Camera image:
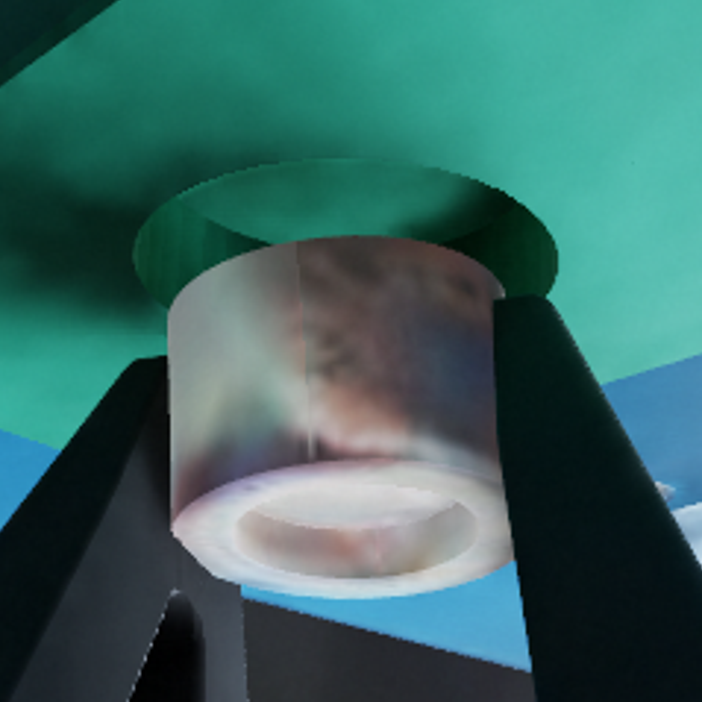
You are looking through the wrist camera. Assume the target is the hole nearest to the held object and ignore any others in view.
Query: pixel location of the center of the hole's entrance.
(343, 273)
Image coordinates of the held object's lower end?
(336, 321)
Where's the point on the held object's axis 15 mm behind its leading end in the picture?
(351, 542)
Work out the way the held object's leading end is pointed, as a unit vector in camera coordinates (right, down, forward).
[-0.03, -0.89, 0.46]
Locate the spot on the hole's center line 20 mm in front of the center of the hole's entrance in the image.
(337, 571)
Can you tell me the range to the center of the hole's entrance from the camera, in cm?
8.9 cm
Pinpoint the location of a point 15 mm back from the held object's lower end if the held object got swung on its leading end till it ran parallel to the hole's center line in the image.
(331, 544)
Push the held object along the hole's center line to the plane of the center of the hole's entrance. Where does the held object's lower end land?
(337, 279)
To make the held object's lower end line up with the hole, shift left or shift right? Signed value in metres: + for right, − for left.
0.0004
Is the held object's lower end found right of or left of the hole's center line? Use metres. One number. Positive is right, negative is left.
-0.0004
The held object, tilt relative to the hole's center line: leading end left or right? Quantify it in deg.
left, 5°
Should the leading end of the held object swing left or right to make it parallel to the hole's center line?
right
